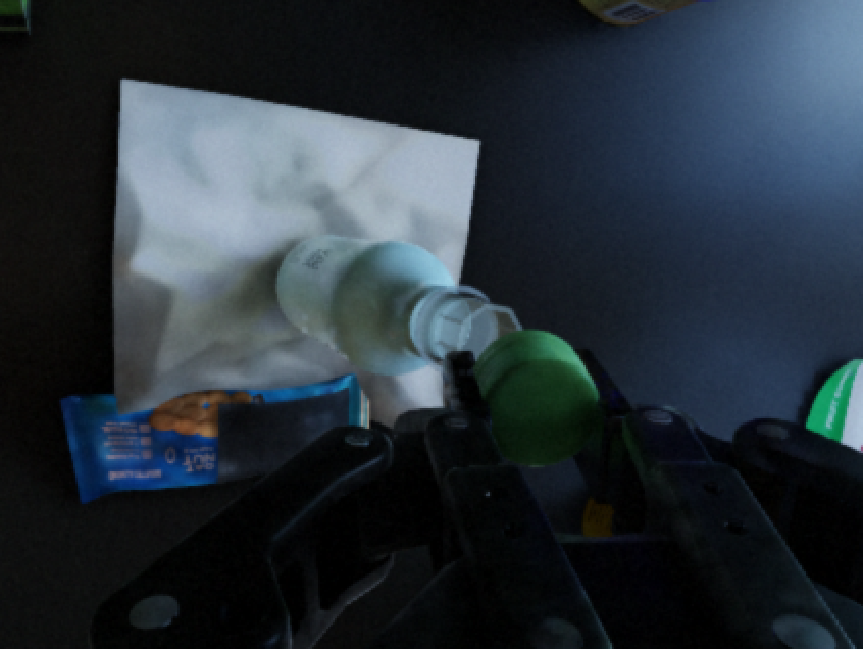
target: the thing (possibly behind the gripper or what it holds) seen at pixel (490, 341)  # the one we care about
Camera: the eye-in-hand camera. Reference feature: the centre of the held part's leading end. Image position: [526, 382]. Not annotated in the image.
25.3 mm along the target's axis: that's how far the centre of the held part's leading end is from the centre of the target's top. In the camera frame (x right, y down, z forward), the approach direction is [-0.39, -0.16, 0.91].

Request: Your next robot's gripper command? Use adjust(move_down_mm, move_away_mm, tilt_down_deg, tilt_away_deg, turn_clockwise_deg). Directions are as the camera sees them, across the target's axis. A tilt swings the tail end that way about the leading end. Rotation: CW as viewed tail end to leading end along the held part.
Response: adjust(-6.5, 2.9, -17, 17, 0)
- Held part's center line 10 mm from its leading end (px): [534, 400]
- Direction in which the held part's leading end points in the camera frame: [-0.02, -0.32, 0.95]
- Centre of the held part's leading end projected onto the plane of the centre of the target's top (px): [473, 361]
